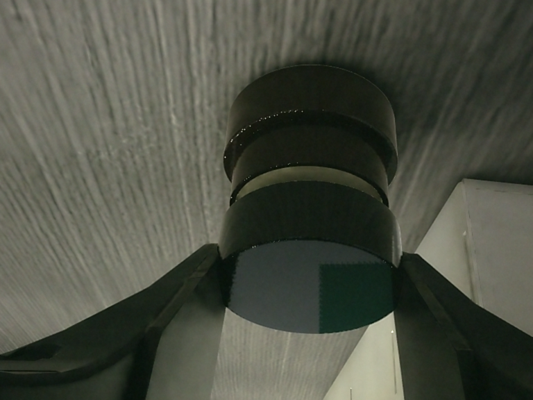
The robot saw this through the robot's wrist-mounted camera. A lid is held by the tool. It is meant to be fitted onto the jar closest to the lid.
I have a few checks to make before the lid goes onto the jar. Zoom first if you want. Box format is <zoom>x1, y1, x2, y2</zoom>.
<zoom>140, 120, 410, 390</zoom>
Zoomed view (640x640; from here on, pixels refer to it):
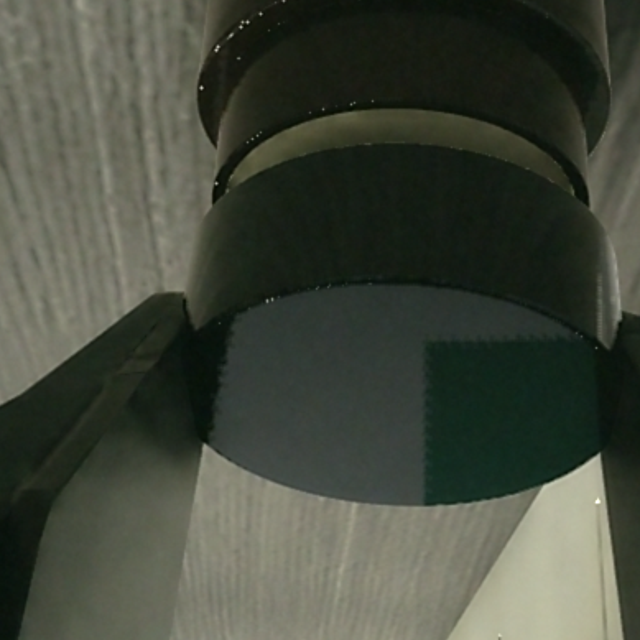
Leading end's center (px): [400, 278]
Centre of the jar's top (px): [398, 215]
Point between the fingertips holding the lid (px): [400, 294]
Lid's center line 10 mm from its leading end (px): [398, 359]
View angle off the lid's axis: 55°
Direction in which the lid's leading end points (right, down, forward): [0.07, -0.78, 0.62]
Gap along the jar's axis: 5.3 mm
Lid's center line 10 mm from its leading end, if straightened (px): [398, 362]
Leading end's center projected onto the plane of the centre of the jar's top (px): [401, 236]
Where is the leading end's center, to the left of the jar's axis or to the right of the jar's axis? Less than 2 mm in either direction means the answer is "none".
none
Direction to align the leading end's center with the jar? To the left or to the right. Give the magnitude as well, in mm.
0.4 mm left
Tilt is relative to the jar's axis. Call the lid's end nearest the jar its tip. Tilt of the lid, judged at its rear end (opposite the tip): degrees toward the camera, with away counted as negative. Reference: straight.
4°
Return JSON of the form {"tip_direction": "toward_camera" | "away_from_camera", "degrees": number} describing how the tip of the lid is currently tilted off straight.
{"tip_direction": "away_from_camera", "degrees": 4}
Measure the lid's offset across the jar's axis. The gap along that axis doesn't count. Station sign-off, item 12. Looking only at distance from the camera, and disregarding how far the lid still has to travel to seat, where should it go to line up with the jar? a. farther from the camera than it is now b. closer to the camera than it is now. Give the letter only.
b
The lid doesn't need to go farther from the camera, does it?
No, it doesn't.
